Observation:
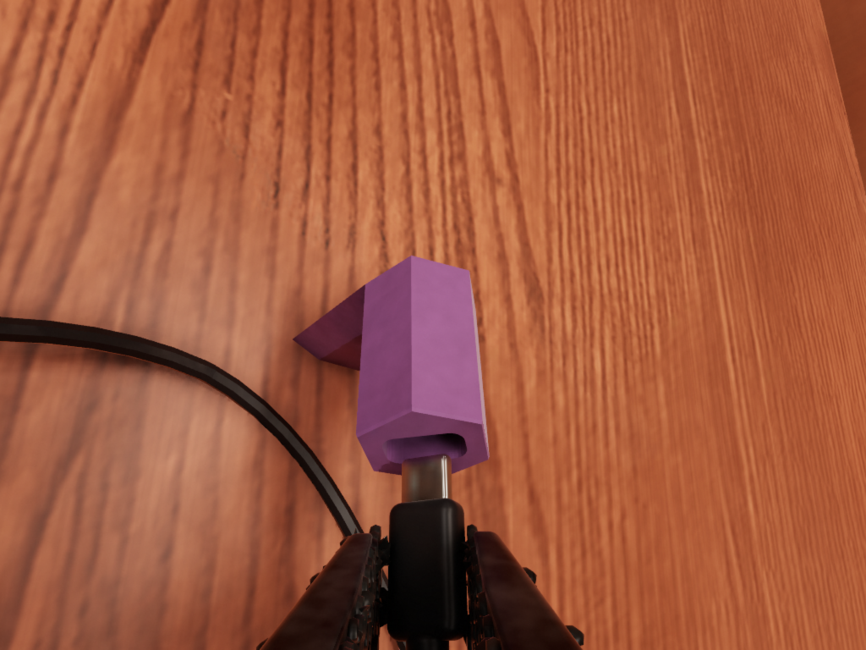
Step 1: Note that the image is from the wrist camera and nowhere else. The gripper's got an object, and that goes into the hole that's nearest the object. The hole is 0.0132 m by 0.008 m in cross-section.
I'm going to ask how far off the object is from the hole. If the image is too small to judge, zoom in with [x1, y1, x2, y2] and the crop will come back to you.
[300, 270, 680, 650]
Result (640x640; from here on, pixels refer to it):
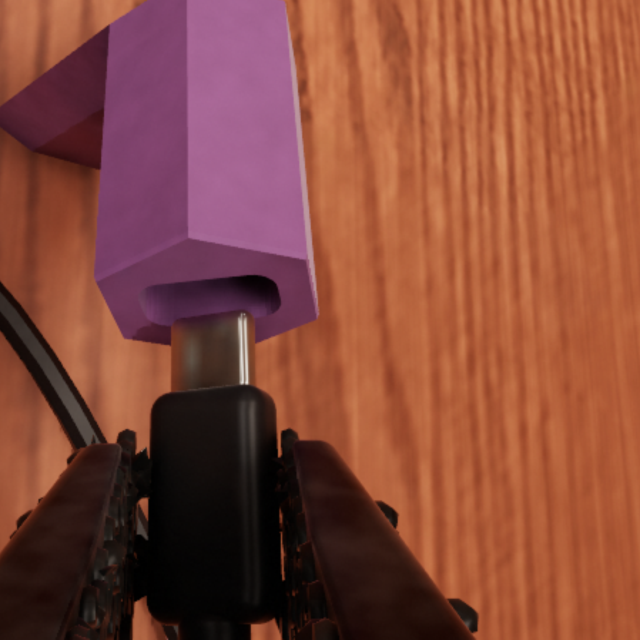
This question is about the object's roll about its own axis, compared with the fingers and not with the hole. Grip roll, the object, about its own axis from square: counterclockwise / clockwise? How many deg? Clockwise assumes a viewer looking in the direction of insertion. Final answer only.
counterclockwise, 25°
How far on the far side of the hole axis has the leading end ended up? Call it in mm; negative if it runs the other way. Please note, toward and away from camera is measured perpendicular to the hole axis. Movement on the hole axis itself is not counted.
0.0
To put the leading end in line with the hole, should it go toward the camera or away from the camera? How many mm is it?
0.0 mm
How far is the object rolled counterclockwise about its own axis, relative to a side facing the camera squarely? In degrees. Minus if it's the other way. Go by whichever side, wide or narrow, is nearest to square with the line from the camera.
25
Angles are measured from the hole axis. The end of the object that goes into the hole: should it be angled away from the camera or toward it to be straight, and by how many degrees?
Away from the camera, 13°
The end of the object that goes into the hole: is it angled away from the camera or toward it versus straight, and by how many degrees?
Toward the camera, 13°
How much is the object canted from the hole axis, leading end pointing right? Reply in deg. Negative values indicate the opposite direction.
1
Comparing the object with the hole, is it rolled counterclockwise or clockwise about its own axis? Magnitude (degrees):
counterclockwise, 16°
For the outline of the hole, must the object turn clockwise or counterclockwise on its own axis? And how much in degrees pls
clockwise, 16°
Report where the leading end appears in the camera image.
[212, 314]
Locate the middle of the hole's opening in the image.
[210, 301]
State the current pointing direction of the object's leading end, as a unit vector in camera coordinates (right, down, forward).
[-0.01, -0.88, 0.47]
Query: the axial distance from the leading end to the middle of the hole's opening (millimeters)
1.4 mm
